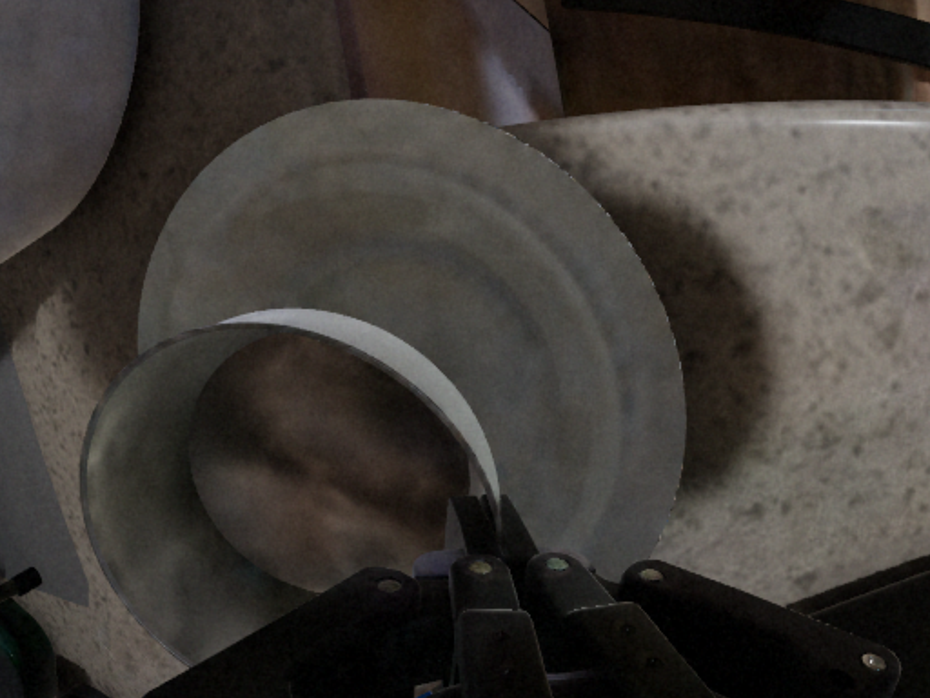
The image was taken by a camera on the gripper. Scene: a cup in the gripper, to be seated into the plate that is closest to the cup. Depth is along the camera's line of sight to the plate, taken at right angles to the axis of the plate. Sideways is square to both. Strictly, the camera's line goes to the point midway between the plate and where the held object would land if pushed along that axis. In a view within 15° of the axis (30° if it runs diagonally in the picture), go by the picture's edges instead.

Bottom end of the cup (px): [321, 473]
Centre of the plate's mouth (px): [364, 420]
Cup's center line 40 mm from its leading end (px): [273, 545]
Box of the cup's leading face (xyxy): [184, 322, 477, 598]
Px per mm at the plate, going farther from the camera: 2.2
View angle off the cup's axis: 32 degrees
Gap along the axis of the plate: 60 mm
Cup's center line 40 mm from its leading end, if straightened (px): [242, 540]
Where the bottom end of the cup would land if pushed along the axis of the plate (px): [403, 405]
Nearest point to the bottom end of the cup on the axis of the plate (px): [277, 488]
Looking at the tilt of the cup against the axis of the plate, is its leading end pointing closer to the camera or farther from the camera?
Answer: Farther
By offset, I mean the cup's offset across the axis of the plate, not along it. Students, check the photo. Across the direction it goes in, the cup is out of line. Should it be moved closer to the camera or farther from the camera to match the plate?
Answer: Farther
